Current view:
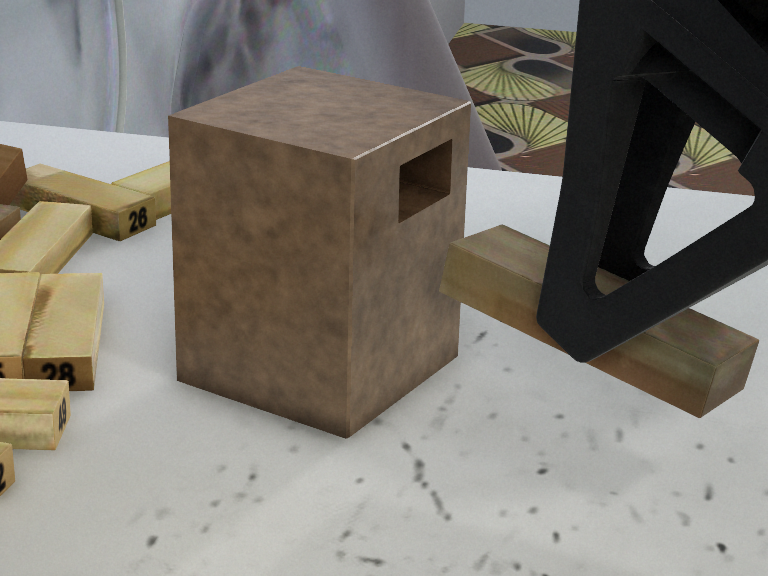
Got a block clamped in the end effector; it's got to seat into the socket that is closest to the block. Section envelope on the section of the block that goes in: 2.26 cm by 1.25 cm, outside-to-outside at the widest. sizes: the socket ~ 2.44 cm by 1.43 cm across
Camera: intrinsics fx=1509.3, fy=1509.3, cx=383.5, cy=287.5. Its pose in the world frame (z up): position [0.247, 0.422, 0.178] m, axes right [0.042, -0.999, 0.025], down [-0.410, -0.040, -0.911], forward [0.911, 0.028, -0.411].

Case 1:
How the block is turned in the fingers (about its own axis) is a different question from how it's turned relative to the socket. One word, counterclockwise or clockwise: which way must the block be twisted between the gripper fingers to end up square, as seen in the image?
clockwise
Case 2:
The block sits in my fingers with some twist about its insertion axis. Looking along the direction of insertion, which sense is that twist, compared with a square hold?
Counterclockwise
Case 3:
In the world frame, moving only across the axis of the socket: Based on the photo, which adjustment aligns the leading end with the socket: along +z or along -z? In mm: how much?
13.1 mm +z
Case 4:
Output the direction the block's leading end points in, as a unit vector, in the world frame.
[0.57, 0.81, 0.13]
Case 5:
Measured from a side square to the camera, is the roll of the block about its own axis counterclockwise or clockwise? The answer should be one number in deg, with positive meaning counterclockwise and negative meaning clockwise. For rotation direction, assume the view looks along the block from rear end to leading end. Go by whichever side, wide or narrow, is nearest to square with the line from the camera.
+25
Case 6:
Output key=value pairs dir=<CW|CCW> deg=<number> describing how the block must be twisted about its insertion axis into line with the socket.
dir=CCW deg=5
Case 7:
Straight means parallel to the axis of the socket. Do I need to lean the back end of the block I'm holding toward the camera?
No.
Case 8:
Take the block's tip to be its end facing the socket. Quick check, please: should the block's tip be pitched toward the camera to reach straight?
Yes
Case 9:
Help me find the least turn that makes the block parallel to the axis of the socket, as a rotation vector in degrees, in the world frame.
[-7, 4, 5]
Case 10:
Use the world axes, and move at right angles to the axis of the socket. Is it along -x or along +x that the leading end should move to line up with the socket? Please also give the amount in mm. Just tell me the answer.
5.8 mm +x
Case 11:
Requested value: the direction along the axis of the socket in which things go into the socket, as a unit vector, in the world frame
[0.50, 0.87, 0.00]
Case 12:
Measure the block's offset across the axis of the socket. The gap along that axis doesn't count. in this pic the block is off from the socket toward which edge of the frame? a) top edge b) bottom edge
b
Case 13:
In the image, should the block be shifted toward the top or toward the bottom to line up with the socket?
Toward the top
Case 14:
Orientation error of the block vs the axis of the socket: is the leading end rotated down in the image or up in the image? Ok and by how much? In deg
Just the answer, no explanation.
9° up
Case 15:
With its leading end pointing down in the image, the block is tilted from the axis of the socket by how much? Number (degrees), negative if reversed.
-9
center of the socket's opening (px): (425, 180)
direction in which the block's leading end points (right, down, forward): [-0.78, -0.39, 0.49]
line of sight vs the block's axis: 63°
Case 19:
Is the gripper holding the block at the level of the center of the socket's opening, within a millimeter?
no
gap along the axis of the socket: 16.5 mm
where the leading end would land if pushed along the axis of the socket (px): (409, 240)
